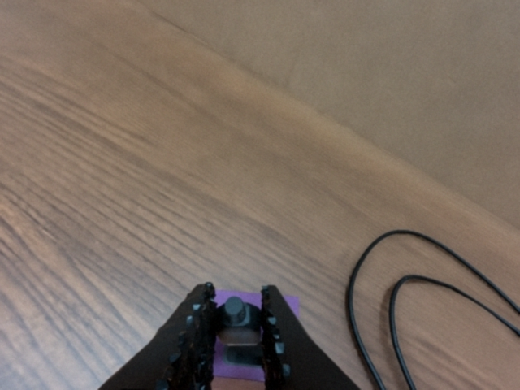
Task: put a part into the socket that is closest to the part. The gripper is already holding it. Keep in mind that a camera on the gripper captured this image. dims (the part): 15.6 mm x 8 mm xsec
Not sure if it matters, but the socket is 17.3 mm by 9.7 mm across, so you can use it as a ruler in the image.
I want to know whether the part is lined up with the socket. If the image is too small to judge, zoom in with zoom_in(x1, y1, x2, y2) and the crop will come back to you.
zoom_in(200, 240, 350, 390)
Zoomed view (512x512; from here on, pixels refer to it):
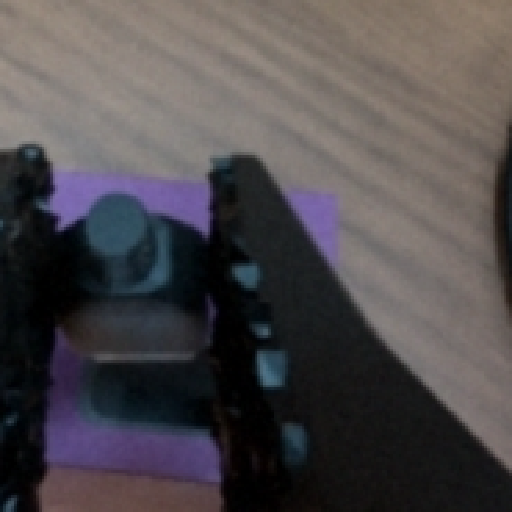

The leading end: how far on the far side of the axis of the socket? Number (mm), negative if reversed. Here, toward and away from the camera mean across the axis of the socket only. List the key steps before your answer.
Leading end at (145, 339), socket at (160, 380)
Gap along the axis ≈ 12.0 mm
Pushed straight in, it lands at (152, 368)
Its miss has a component of 14.1 px farther from the camera
Scale that way ≈ 8.44 px/mm
Offset = 14.1 / 8.44 = 1.7 mm
=> 1.7

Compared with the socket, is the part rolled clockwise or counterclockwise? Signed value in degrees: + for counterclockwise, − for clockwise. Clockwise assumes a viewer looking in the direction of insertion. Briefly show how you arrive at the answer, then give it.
Across its leading end, its midline runs from (96, 339) to (194, 338)
Matched to the socket, that would run from (96, 333) to (194, 344)
So it's rolled about 7° counterclockwise
=> 7

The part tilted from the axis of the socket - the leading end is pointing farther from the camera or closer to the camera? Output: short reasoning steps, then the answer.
If it were straight, the part would be seen about 17° from end-on
It's seen about 12° from end-on
Its tail end leans 17 - 12 = 5° closer to the camera, so its leading end points farther from the camera
=> farther

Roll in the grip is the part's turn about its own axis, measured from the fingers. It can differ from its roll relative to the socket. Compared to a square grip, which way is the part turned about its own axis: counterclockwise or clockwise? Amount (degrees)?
2° clockwise

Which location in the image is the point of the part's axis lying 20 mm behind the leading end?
(134, 295)

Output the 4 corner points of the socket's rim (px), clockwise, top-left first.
(102, 333), (229, 346), (223, 431), (88, 416)

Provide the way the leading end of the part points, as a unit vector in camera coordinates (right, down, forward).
[0.01, 0.65, 0.76]

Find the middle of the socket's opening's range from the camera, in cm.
13.4 cm

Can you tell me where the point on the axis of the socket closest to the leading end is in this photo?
(153, 351)

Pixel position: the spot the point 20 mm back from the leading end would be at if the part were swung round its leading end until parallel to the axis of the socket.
(130, 278)
